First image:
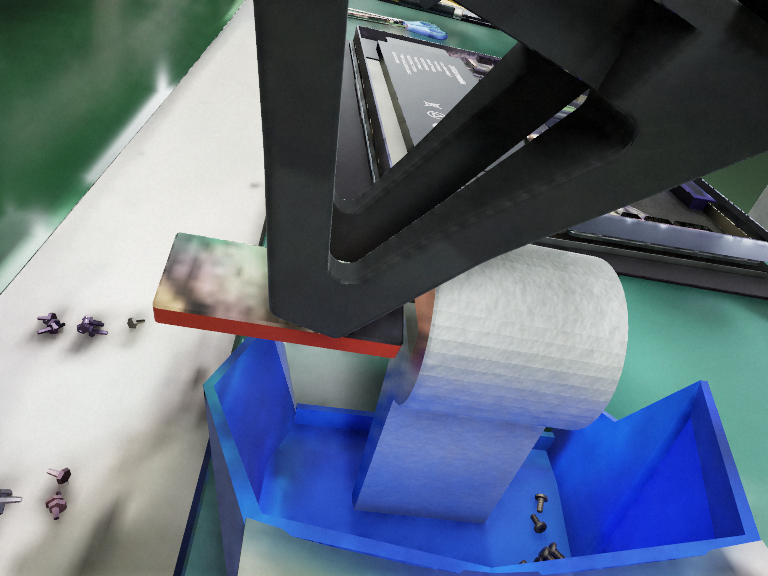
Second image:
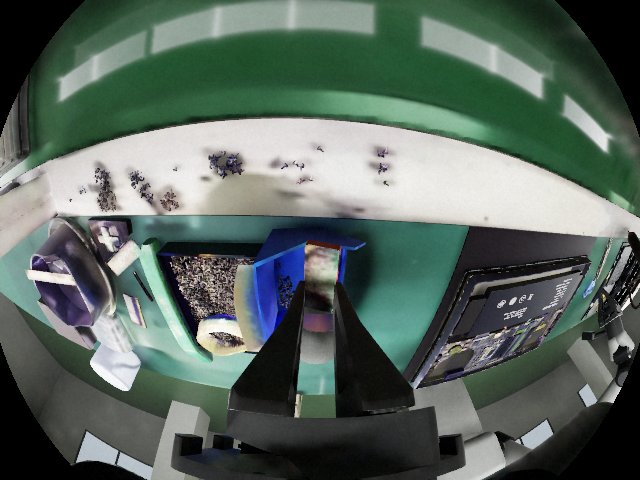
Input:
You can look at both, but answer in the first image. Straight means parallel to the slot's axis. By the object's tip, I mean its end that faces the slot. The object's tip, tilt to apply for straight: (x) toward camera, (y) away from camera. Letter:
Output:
x
